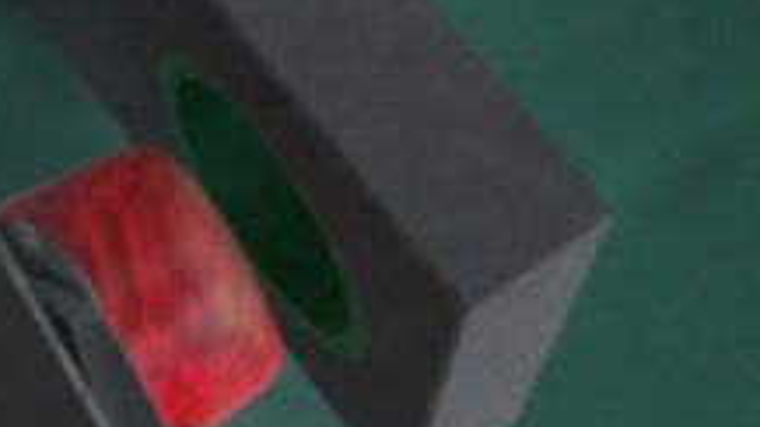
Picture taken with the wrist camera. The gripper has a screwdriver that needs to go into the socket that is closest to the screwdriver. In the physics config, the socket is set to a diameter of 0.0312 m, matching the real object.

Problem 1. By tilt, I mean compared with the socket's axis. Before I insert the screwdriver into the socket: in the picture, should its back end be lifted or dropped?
Dropped
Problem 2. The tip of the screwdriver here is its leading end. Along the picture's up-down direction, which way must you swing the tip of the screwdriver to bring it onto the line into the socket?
Upward
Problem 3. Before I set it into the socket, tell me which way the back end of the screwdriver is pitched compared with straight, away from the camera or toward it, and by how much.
Away from the camera by 4°
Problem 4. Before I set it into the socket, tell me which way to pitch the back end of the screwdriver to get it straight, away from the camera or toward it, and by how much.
Toward the camera by 4°
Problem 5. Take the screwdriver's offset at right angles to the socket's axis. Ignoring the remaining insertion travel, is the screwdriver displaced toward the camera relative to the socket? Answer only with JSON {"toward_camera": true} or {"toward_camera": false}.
{"toward_camera": true}
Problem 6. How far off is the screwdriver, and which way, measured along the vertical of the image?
1.7 mm toward the bottom
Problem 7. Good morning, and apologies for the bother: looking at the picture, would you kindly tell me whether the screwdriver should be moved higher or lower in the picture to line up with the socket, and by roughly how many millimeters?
Higher, by 1.7 mm
